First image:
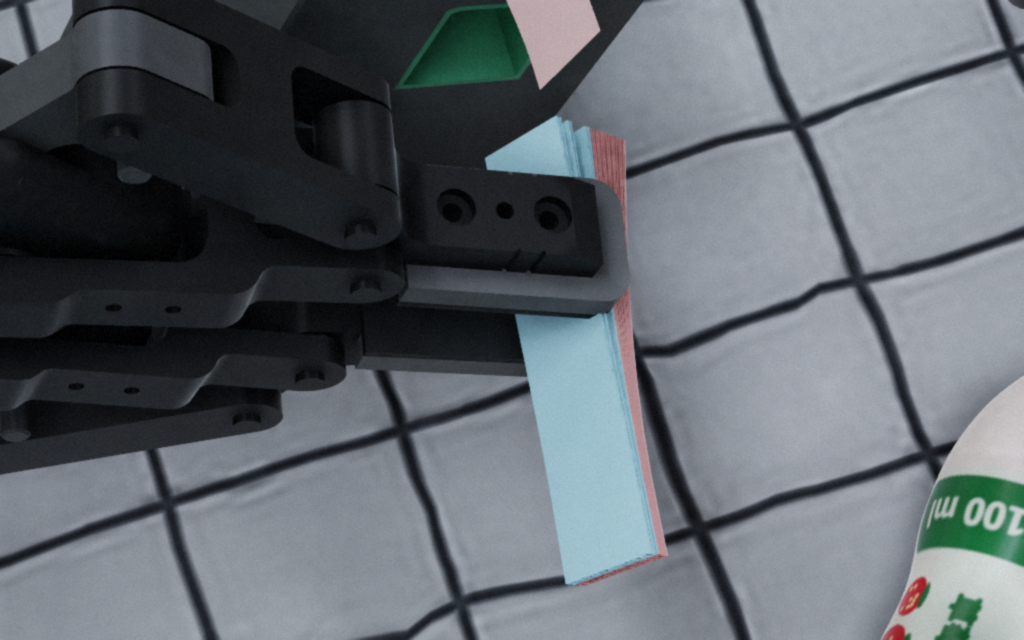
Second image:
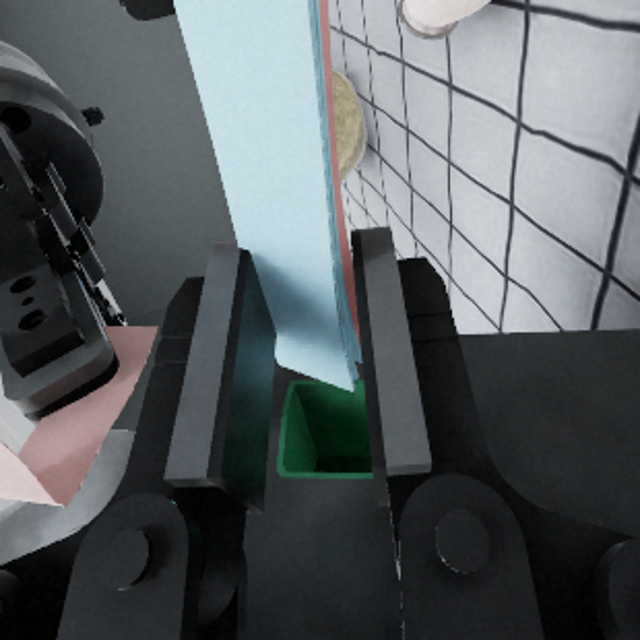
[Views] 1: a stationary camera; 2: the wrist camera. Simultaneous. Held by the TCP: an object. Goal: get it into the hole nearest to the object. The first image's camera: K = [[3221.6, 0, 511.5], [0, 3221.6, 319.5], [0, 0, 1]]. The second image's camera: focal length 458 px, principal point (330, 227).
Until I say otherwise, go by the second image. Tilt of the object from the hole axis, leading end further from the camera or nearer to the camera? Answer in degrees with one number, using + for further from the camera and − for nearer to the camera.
9
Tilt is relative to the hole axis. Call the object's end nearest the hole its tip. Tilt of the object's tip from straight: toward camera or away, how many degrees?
Away, 9°
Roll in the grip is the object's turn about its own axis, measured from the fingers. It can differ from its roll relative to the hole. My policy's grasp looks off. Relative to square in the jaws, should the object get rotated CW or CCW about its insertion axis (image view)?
CCW
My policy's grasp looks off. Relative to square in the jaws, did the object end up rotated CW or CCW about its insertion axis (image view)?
CW
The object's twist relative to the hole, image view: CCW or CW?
CW
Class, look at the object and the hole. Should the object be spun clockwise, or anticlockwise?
anticlockwise
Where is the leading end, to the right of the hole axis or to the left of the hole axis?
Right
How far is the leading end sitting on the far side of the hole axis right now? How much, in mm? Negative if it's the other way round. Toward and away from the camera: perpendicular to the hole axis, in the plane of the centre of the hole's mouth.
6.9
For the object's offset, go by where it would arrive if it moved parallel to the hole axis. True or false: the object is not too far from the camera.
False
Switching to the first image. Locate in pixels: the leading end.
(554, 146)
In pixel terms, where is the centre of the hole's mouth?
(484, 45)
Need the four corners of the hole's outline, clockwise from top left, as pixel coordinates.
(454, 8), (568, 4), (513, 80), (402, 85)
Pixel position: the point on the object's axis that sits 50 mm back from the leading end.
(592, 422)
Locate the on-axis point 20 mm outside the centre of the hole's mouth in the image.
(516, 148)
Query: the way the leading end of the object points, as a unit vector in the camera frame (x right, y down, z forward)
[-0.11, -0.91, 0.41]
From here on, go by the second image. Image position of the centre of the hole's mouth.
(337, 424)
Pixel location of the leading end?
(327, 345)
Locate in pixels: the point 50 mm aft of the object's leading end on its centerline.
(287, 169)
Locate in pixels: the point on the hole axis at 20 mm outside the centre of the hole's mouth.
(324, 374)
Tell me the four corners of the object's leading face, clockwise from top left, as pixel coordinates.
(305, 305), (378, 328), (353, 392), (275, 363)
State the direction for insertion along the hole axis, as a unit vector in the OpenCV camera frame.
[0.13, 0.78, 0.61]
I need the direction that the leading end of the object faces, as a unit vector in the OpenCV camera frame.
[0.11, 0.67, 0.73]
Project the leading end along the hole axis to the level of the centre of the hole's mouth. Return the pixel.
(339, 396)
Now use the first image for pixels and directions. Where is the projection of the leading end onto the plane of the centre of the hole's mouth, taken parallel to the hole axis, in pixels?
(522, 44)
